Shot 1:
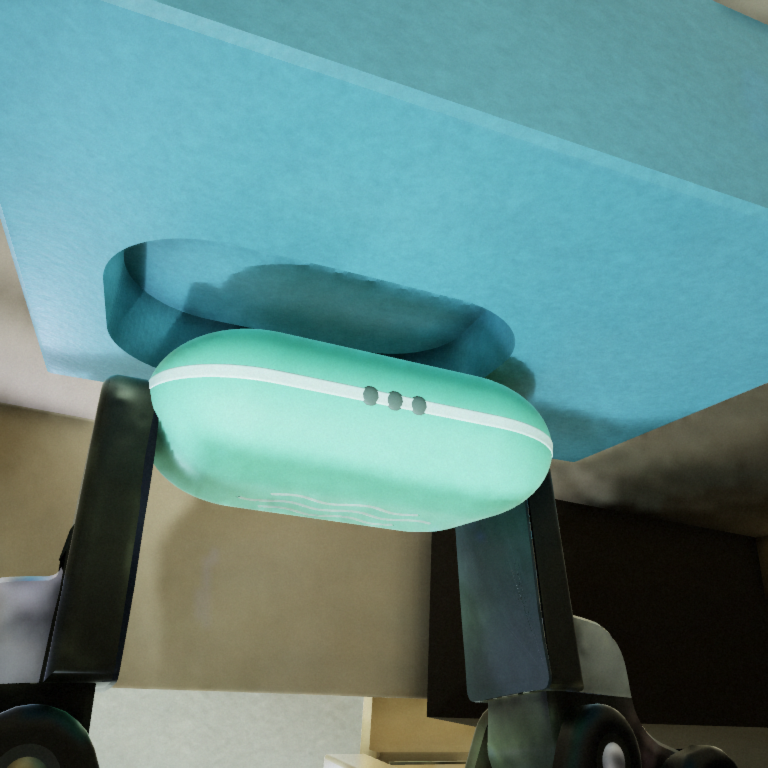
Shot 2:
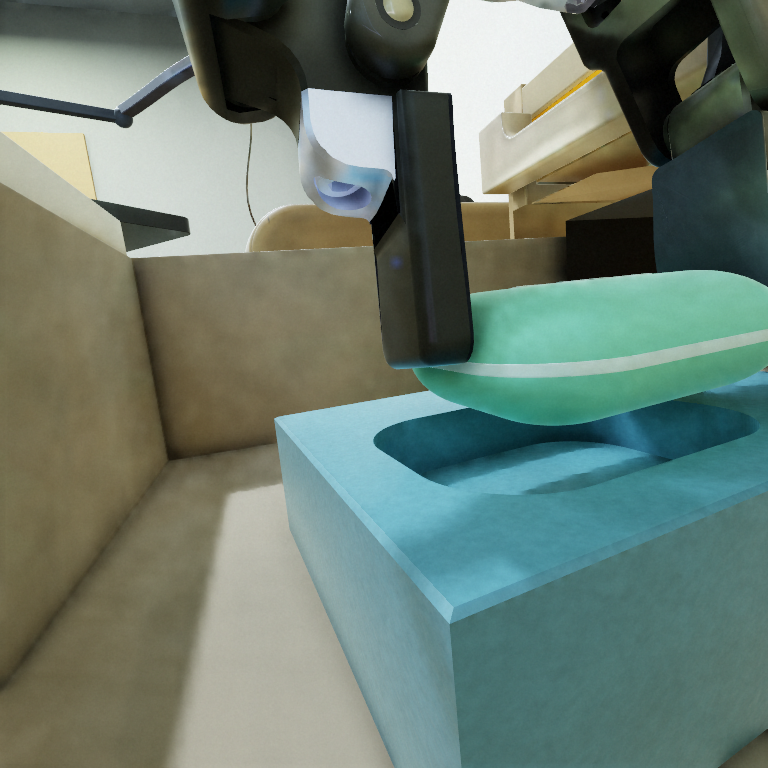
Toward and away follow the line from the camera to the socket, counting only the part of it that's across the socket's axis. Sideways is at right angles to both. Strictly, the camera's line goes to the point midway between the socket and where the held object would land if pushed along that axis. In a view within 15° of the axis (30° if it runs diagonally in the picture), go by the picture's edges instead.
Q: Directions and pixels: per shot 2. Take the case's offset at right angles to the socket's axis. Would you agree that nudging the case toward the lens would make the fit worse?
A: No
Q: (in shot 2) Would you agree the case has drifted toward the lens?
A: No
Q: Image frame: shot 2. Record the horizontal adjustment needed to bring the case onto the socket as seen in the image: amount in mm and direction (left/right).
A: 6.1 mm left
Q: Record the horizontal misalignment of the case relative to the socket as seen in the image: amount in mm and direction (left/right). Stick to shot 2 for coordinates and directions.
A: 6.1 mm right
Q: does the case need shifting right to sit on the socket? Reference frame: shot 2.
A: no
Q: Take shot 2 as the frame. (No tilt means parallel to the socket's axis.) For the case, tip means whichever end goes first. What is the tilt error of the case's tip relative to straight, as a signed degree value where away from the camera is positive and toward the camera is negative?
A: +1.9°
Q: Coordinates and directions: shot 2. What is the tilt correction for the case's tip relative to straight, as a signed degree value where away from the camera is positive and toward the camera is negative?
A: -1.9°
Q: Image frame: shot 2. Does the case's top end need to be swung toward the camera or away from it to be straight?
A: The top end needs to be swung away from the camera.
